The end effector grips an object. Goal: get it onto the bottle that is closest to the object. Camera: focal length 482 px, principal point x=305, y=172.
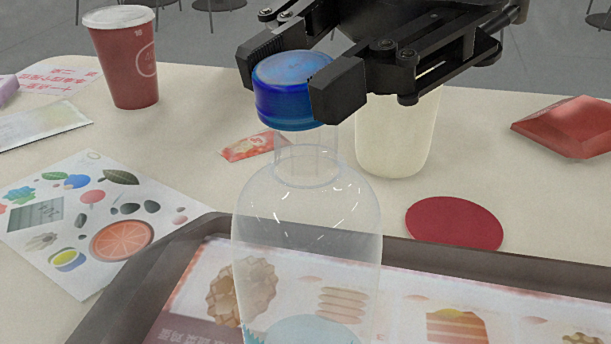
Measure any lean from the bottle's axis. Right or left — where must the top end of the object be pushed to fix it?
It must be pushed to the right.
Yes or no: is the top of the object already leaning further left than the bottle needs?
yes
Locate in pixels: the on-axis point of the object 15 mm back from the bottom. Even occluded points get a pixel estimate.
x=294, y=72
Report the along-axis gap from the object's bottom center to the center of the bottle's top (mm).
9.3 mm
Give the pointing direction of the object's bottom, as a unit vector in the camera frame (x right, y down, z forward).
[0.09, 0.78, 0.62]
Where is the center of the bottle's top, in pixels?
x=306, y=130
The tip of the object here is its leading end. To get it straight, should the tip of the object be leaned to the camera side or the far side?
Lean it 5° to the camera side.
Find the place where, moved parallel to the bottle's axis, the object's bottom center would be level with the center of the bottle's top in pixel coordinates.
x=299, y=130
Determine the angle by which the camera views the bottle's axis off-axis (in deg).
61 degrees
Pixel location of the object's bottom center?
x=299, y=108
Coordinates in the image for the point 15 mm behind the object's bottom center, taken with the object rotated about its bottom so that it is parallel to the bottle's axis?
x=298, y=70
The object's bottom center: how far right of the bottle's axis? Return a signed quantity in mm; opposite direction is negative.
-2.7
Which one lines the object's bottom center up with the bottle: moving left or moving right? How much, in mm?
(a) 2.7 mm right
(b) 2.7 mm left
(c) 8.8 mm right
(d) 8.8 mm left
a
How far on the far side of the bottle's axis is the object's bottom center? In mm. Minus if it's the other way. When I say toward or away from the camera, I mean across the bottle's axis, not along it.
0.3
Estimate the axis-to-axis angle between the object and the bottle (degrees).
7 degrees
